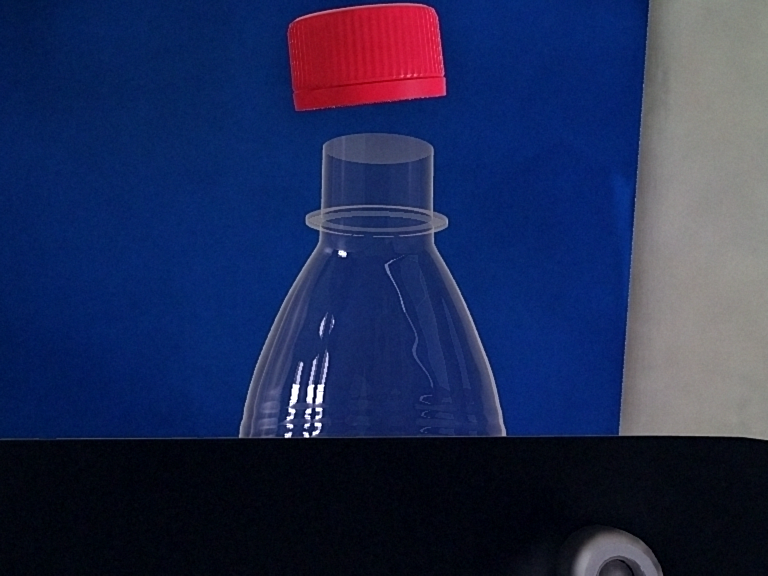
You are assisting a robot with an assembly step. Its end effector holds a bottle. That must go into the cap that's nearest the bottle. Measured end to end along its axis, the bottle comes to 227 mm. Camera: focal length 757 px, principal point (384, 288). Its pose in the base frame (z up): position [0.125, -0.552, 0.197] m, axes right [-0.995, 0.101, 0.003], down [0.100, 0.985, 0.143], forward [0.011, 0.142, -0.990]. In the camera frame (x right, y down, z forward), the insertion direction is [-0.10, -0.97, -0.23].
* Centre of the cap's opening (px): (370, 102)
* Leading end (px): (378, 149)
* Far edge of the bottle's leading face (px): (377, 163)
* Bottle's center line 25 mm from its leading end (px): (376, 258)
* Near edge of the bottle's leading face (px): (379, 133)
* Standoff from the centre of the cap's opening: 10 mm
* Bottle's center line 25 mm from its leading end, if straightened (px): (389, 256)
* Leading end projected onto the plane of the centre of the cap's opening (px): (373, 102)

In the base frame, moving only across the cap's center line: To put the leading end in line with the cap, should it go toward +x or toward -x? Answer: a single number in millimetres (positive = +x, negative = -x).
1

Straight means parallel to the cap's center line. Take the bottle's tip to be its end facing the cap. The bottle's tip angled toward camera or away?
away

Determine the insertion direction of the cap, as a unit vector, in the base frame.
[0.00, -1.00, 0.09]

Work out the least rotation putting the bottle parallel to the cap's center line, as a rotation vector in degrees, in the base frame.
[-19, 1, 7]

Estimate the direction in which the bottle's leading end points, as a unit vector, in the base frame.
[-0.12, -0.96, -0.24]

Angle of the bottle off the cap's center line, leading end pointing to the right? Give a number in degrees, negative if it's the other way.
7
